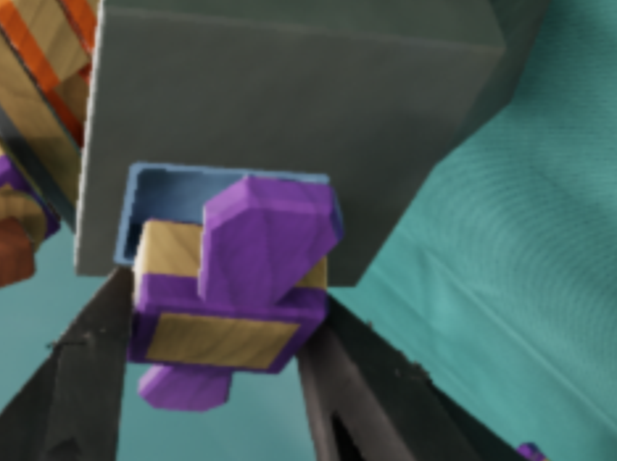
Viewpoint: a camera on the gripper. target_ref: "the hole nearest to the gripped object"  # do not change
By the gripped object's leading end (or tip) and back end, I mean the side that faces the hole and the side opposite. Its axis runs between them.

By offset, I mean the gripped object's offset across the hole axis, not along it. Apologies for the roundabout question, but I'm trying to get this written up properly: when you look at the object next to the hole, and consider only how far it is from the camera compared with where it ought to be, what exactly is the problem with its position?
It's too close to the camera
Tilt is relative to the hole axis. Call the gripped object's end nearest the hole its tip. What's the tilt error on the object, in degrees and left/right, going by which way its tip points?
4° right
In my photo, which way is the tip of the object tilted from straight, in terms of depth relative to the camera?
Toward the camera
